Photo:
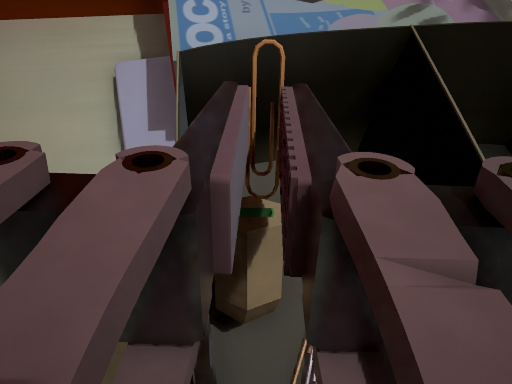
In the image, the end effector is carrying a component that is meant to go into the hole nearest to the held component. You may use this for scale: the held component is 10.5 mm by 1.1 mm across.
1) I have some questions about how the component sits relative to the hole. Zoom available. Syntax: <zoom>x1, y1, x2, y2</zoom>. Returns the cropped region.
<zoom>200, 70, 390, 260</zoom>
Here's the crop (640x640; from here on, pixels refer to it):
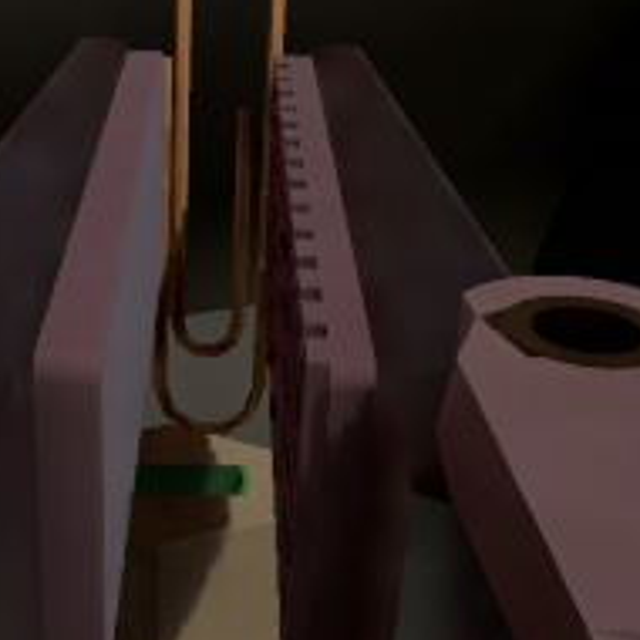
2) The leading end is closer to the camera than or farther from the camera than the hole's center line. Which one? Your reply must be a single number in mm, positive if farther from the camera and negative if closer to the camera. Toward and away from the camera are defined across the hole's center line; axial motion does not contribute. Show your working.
Leading end at (208, 434), hole at (165, 478)
Gap along the axis ≈ 6.3 mm
Pushed straight in, it lands at (207, 492)
Its miss has a component of 14.1 px closer to the camera
Scale that way ≈ 4.74 px/mm
Offset = 14.1 / 4.74 = 3.0 mm
=> -3.0
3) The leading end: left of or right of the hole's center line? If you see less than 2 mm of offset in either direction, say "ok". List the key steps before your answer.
Leading end at (208, 434), hole at (165, 478)
Gap along the axis ≈ 6.3 mm
Pushed straight in, it lands at (207, 492)
Its miss has a component of 42.2 px right
Scale that way ≈ 10.23 px/mm
Offset = 42.2 / 10.23 = 4.1 mm
=> Right
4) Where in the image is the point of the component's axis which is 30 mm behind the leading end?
(217, 114)
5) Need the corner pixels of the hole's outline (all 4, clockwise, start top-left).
(89, 463), (243, 465), (244, 494), (83, 491)
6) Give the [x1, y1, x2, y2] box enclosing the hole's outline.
[83, 463, 244, 494]
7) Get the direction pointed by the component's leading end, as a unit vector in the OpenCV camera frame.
[-0.02, 0.91, 0.41]
